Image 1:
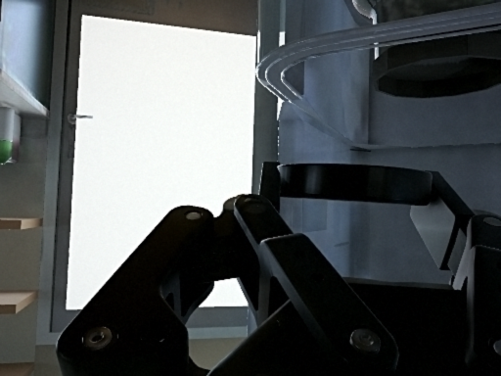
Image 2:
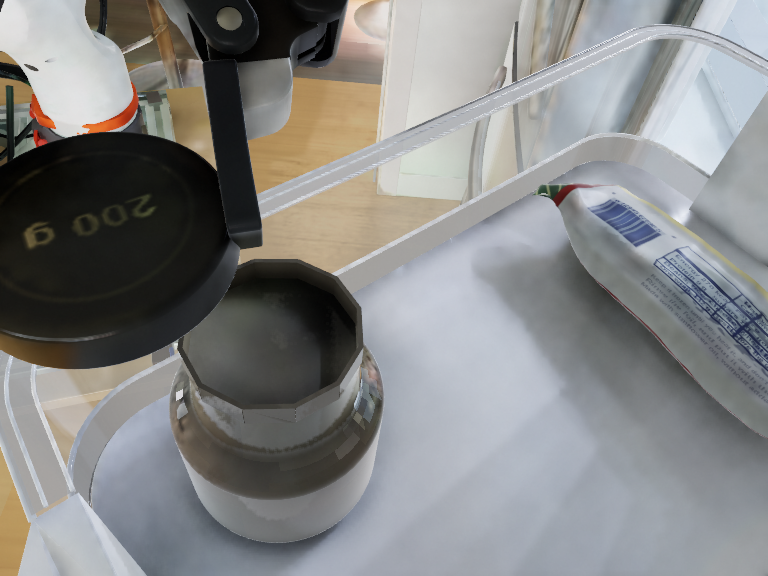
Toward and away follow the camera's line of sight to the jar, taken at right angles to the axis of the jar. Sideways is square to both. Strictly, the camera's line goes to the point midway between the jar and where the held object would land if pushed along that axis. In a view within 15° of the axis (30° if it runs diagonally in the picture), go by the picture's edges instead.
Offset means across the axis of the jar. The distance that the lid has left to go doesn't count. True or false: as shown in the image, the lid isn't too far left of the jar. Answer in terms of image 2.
False

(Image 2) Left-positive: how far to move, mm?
-34.2 mm

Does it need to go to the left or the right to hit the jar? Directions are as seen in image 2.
right

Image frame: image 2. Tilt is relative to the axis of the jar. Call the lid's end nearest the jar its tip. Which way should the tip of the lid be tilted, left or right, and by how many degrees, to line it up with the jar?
Left, 2 degrees

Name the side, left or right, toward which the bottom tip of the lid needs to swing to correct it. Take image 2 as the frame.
left

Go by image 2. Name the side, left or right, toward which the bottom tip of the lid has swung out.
right
